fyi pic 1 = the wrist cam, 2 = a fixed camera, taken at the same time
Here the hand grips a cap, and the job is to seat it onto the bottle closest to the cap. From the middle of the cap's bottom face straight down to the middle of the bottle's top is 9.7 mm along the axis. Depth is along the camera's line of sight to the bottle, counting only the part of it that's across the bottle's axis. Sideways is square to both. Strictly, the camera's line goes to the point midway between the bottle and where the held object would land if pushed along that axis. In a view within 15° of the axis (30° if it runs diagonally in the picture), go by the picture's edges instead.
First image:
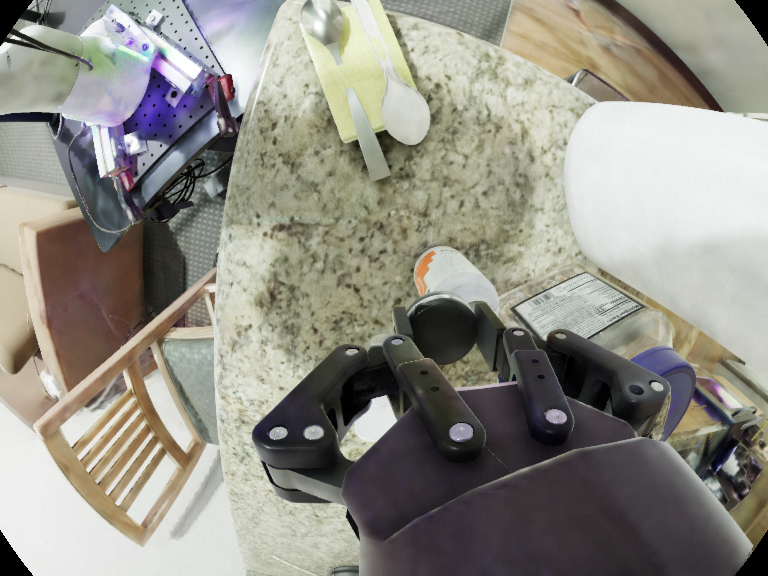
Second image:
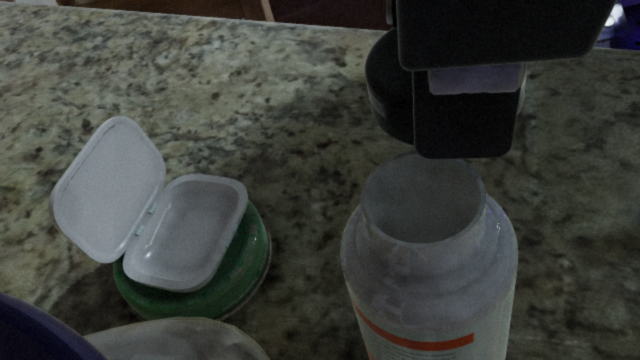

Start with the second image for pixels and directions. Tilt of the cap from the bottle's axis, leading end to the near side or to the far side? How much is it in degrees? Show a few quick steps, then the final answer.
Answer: If it were straight, the cap would be seen about 48° from end-on
It's seen about 50° from end-on
Its rear end leans 50 - 48 = 2° to the far side, so its leading end points to the near side
Answer: near side, 2°
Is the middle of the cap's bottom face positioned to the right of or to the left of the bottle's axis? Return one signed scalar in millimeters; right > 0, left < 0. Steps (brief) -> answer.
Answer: Leading end at [445, 97], bottle at [421, 195]
Gap along the axis ≈ 9.7 mm
Pushed straight on, it lands at [446, 122]
Its miss has a component of 28.8 px right
Scale that way ≈ 3.8 px/mm
Offset = 28.8 / 3.8 = 7.6 mm
Answer: 7.6
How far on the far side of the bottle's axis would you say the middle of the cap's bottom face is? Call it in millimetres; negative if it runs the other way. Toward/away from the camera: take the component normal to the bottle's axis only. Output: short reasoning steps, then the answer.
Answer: The second image: leading end at [445, 97], bottle at [421, 195]
The first image: leading end at [438, 323], bottle at [474, 324]
Let g be the gap along the axis, d the offset away from the second image's camera, and s the offset to the right in the second image
s ≈ 7.6 mm
In the second image it looks 25.7 mm out along the axis: 0.62 g + 0.79 d - 0.03 s = 25.7
In the first image it looks -11.8 mm out along the axis: 0.55 g - 0.47 d - 0.69 s = -11.8
Solving: g = 9.7 mm, d = 25.2 mm
Answer: 25.2
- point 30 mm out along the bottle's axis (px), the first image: [491, 350]
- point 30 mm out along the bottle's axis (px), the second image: [413, 109]
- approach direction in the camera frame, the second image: [0.19, 0.64, 0.75]
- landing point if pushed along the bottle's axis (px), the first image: [434, 315]
